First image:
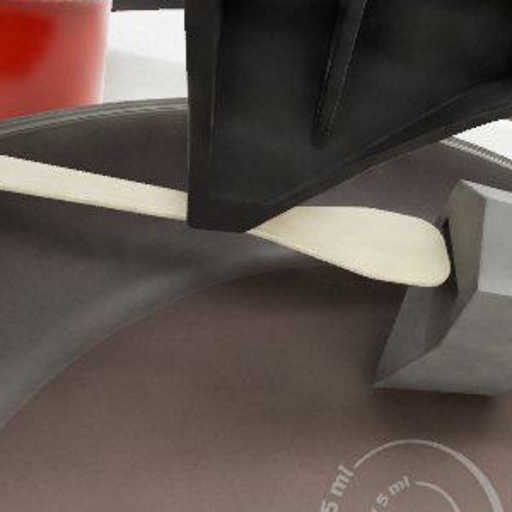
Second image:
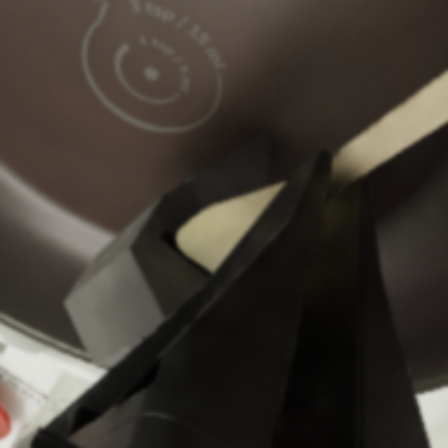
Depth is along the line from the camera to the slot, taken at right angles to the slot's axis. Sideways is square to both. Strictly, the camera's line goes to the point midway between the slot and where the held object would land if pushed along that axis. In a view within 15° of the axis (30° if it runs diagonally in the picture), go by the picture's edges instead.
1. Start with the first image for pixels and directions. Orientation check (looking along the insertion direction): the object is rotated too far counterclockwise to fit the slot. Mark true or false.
True
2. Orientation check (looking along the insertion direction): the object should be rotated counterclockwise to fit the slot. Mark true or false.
False
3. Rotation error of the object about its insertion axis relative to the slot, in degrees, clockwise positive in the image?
-7
